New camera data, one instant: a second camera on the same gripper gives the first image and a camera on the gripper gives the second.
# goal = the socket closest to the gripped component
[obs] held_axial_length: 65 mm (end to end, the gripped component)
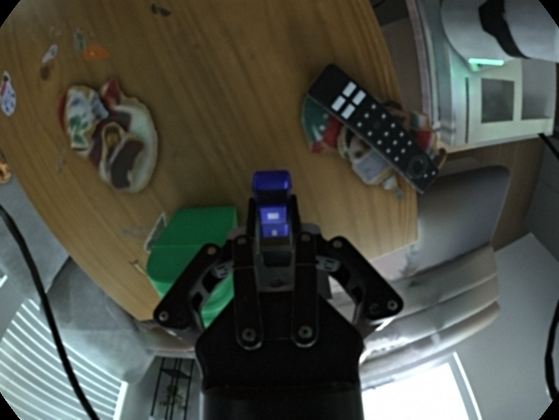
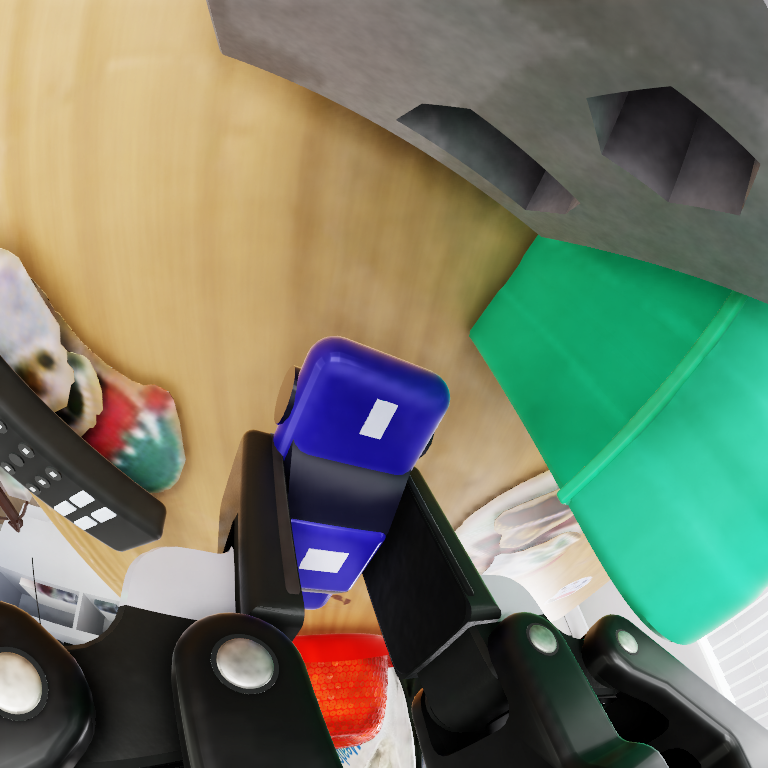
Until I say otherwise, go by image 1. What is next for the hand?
Shift the gripped component 1.7 mm right and 2.4 mm to the near side. Then push it straight in.

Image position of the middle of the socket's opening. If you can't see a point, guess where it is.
x=277, y=258

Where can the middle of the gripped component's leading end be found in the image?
x=274, y=234

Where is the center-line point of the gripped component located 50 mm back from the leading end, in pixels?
x=271, y=189

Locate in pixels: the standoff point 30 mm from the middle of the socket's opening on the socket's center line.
x=276, y=240

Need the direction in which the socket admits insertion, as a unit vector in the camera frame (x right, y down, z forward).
[0.00, 0.70, 0.71]

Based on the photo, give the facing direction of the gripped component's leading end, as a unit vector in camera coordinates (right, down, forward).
[0.02, 0.70, 0.71]

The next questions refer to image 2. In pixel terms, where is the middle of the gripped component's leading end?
x=393, y=357

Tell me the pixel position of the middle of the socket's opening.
x=495, y=161

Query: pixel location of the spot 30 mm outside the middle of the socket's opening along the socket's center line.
x=404, y=331

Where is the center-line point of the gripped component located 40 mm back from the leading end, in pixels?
x=305, y=531

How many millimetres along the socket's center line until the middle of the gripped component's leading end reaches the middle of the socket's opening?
34.8 mm

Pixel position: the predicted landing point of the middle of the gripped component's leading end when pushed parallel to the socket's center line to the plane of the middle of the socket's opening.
x=495, y=168

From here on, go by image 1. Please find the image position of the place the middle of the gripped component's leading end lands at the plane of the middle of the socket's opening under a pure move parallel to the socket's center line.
x=275, y=256

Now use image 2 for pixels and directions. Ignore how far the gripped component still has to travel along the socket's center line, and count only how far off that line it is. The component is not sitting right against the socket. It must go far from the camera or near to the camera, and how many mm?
Near to the camera, by 2.9 mm.

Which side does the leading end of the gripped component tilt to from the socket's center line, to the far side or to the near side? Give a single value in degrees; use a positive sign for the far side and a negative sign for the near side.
-1
